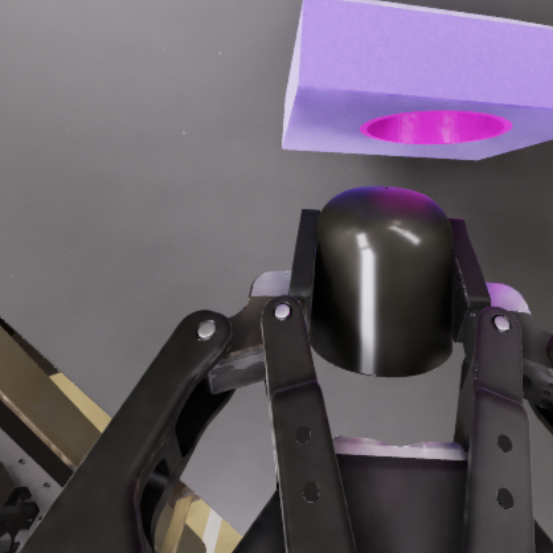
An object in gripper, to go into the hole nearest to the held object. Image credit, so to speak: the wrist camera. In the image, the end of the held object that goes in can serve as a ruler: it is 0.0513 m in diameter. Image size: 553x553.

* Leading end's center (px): (384, 187)
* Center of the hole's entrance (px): (433, 130)
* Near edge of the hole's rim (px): (437, 112)
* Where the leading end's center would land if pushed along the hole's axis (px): (384, 130)
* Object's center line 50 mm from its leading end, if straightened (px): (385, 336)

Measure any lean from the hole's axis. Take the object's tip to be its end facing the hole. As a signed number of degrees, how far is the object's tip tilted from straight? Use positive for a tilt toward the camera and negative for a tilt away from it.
+11°

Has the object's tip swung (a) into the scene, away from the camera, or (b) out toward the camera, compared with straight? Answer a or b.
b

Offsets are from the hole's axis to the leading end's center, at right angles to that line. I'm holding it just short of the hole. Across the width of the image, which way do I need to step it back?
To the right.

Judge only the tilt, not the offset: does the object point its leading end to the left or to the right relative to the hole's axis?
Right

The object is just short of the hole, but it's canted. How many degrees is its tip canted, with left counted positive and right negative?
-3°
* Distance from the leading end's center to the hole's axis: 18.9 mm
